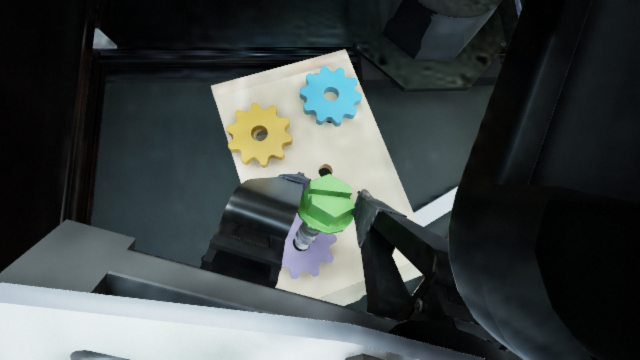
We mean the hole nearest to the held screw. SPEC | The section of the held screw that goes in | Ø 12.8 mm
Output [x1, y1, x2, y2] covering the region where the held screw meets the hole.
[240, 210, 340, 310]
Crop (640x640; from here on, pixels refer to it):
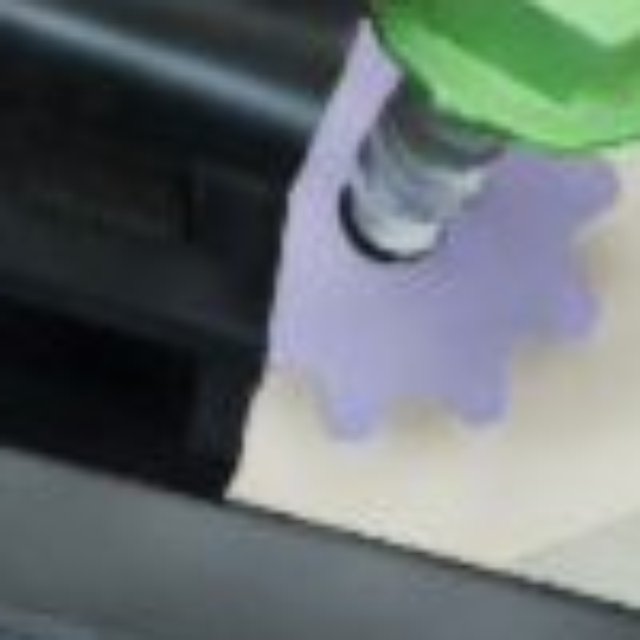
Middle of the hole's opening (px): [394, 206]
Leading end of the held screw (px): [398, 205]
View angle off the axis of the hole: 2°
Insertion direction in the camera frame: [-0.07, 0.22, 0.97]
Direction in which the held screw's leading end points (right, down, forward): [-0.32, 0.57, 0.75]
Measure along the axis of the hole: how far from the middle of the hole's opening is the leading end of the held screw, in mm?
Unclear from nearly end-on: about 11 to 36 mm. A side view would settle it.
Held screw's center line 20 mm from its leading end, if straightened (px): [401, 199]
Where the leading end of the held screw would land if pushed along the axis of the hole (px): [395, 211]
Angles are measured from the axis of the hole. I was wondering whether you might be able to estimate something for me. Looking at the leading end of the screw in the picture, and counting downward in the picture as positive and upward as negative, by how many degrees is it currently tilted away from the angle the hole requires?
+23°
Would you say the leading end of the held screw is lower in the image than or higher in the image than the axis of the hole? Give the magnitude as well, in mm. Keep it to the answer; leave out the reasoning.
0.6 mm lower
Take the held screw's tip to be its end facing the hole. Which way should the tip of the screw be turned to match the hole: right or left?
Right
